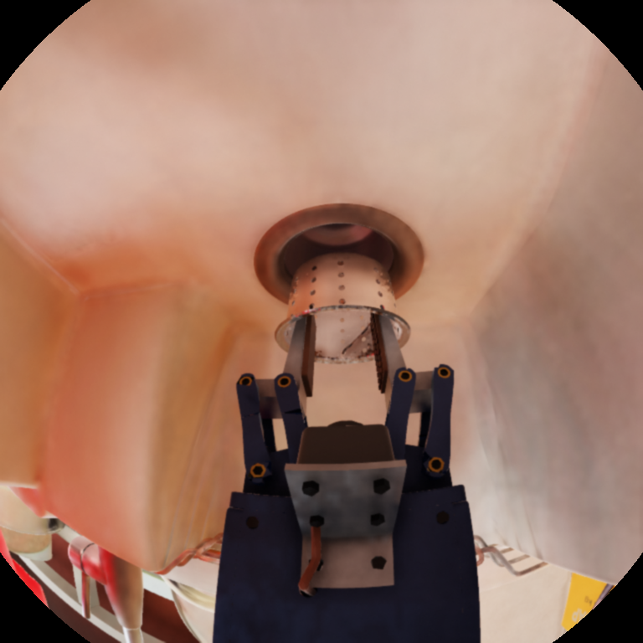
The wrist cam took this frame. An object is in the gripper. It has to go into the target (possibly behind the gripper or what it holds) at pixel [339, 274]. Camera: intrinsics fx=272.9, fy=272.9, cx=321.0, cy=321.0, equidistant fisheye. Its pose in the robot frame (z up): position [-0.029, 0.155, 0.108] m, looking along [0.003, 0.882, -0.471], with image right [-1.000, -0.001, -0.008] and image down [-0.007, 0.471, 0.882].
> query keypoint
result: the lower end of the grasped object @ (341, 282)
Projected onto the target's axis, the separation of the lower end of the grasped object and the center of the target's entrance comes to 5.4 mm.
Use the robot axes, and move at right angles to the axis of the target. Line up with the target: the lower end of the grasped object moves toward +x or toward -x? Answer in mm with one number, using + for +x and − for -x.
+1.0

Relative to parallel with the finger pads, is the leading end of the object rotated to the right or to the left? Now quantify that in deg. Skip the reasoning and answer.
Right, 1°

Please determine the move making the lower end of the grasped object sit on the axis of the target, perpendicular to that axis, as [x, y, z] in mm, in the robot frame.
[1.0, -2.0, 0.0]

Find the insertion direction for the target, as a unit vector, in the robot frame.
[0.00, 0.00, -1.00]

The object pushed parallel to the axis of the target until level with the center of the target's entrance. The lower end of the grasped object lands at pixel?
(340, 276)

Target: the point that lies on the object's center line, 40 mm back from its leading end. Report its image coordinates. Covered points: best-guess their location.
(342, 338)

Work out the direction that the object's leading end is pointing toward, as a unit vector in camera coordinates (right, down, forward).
[0.01, -0.88, 0.47]

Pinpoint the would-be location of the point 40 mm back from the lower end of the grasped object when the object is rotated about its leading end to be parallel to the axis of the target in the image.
(343, 338)

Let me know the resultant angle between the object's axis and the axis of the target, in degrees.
0°
